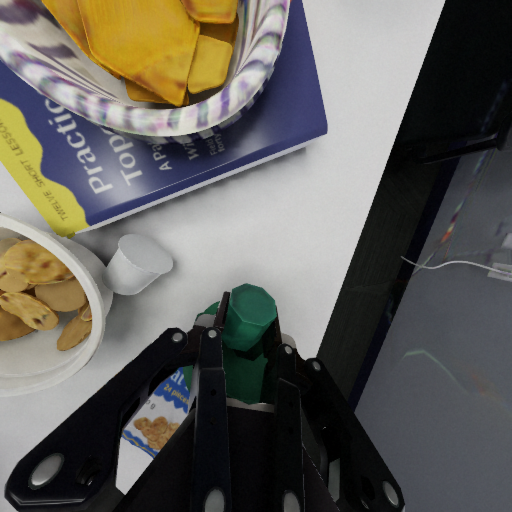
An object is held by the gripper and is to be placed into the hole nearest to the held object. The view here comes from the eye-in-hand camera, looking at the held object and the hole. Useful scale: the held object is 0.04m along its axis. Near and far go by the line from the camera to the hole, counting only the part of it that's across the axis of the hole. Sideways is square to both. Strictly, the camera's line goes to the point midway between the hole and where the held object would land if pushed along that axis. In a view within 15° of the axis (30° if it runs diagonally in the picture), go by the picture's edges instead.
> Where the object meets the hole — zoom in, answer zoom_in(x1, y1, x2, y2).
zoom_in(160, 270, 280, 390)
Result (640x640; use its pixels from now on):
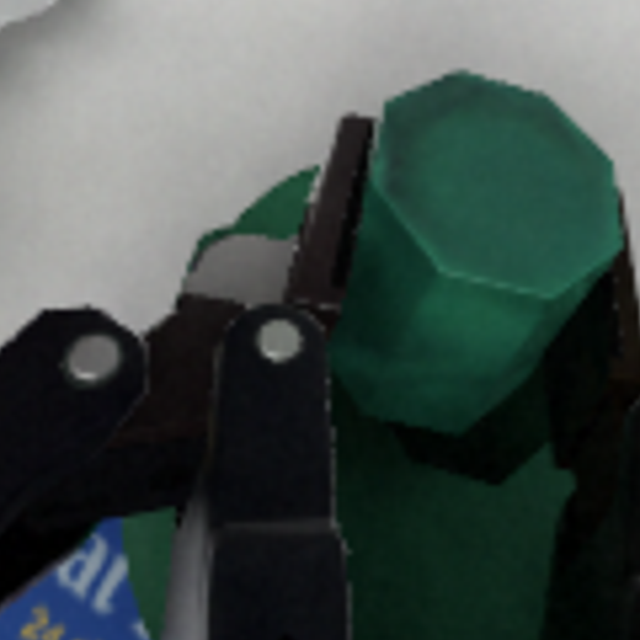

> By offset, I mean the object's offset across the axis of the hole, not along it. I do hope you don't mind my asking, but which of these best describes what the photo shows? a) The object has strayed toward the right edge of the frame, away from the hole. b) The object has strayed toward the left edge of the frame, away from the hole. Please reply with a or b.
b

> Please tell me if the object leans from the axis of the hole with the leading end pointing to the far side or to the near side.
Far side

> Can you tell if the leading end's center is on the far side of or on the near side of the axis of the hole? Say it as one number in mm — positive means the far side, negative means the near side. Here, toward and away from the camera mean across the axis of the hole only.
-6.6

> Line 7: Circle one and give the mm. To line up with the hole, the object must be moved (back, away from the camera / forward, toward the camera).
Back, away from the camera, 6.6 mm

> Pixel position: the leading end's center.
(423, 314)

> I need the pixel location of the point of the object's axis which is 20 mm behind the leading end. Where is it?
(458, 245)

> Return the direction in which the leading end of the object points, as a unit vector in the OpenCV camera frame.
[-0.34, 0.78, 0.53]

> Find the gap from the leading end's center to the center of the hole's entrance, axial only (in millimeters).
10.4

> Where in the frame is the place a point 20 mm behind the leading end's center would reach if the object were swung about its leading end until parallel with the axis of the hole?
(475, 241)

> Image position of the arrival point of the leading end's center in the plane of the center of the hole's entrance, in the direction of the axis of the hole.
(397, 348)
